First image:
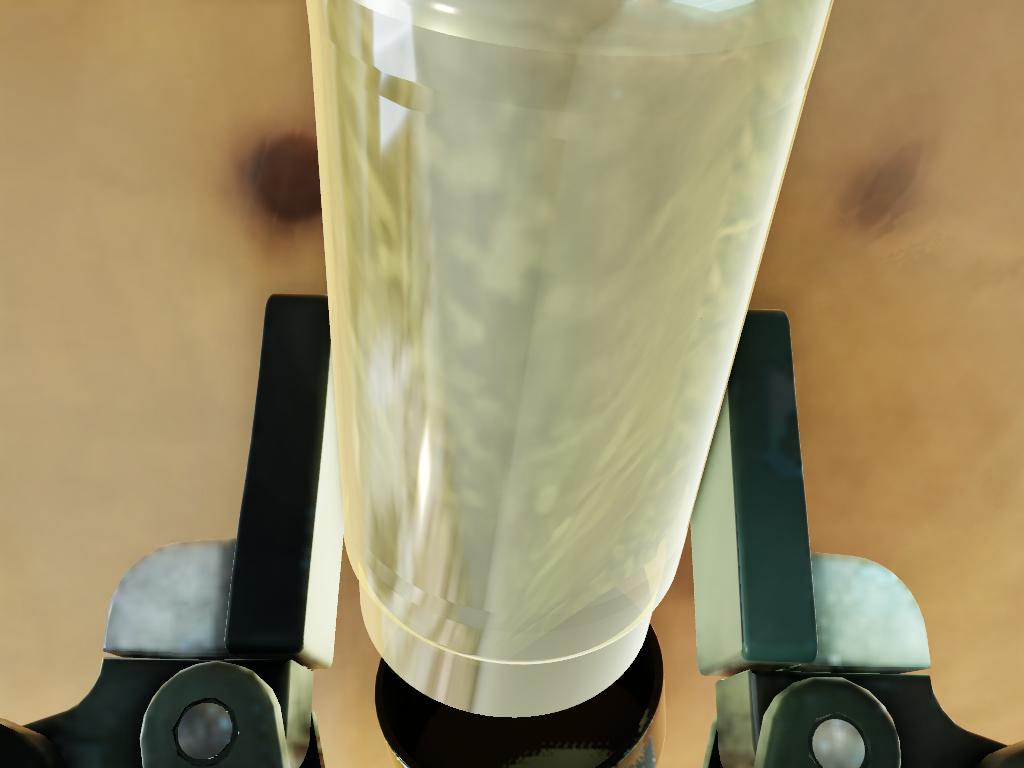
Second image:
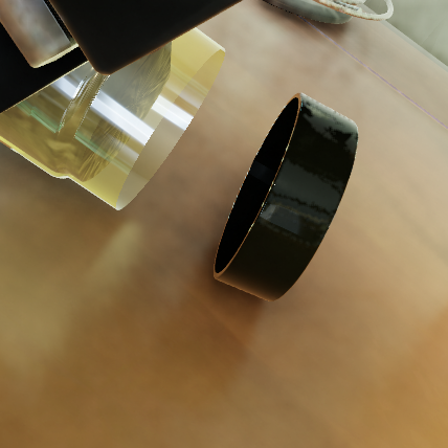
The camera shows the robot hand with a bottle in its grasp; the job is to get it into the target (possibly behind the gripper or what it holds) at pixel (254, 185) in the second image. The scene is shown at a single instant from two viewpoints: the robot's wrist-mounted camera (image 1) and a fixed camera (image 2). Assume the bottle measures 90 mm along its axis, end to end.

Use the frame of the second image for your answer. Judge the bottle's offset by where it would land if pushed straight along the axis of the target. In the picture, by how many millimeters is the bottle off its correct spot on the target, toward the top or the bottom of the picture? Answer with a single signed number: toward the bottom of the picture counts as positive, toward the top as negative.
-2.8 mm
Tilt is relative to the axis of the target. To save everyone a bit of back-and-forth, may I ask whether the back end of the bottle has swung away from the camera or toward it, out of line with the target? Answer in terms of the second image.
Away
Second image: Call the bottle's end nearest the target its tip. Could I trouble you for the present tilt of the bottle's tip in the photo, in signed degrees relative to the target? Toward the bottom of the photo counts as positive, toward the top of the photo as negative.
+9.6°
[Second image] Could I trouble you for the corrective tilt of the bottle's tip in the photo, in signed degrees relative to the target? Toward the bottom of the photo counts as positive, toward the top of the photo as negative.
-9.6°
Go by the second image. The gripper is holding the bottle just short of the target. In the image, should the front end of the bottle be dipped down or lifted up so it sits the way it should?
up
